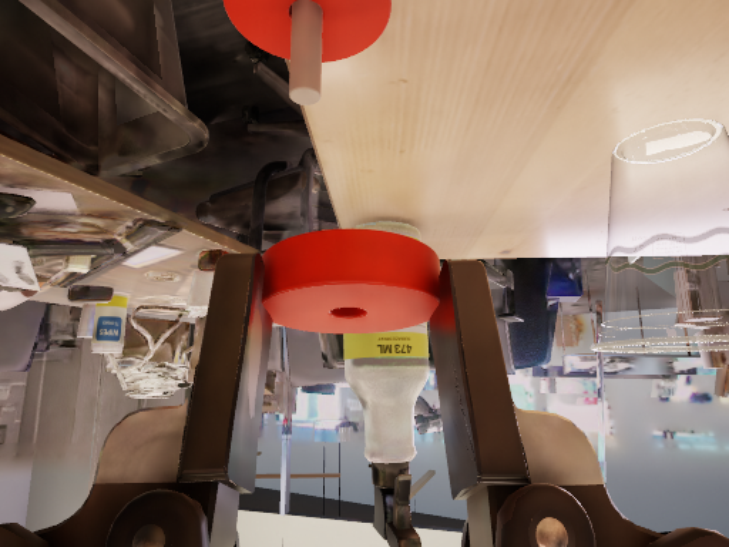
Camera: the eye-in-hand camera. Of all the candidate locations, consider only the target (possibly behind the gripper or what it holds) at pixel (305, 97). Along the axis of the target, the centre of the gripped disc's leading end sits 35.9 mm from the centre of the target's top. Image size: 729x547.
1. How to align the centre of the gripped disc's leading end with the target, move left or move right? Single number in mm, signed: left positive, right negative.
10
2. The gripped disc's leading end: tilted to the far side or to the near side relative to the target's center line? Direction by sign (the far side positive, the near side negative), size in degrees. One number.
8.3
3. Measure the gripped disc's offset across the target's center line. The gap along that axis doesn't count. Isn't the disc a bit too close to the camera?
No
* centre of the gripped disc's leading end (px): (350, 265)
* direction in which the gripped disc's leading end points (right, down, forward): [-0.02, -0.94, 0.35]
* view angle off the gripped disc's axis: 68.7°
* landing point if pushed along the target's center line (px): (350, 109)
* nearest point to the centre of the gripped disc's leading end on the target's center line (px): (301, 260)
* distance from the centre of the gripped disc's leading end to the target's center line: 11 mm
